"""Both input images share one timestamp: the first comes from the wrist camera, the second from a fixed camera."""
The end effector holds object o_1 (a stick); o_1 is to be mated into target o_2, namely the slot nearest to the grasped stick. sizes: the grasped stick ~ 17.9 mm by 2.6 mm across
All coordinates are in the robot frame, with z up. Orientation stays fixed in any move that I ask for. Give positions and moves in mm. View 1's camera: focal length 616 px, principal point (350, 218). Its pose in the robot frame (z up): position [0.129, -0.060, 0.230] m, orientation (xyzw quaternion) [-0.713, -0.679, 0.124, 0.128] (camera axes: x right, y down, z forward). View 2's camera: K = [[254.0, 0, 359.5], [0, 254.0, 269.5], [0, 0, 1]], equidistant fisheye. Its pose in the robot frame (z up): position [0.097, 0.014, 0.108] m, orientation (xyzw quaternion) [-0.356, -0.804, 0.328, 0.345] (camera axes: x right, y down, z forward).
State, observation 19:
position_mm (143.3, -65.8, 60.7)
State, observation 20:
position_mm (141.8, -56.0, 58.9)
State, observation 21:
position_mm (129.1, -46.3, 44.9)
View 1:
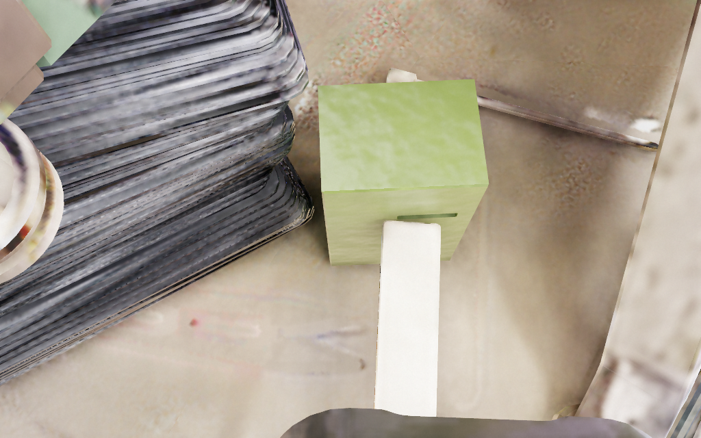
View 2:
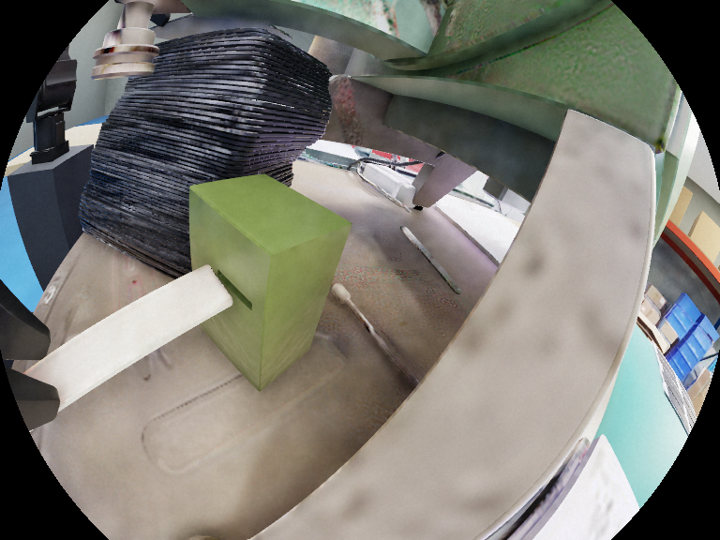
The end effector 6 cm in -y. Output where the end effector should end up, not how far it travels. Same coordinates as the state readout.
(129.1, -106.3, 44.9)

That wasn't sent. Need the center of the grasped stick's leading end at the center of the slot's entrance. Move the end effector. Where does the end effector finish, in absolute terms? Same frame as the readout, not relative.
(127.4, -41.4, 45.1)

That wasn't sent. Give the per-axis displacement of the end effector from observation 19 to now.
(-14.2, 19.5, -15.8)
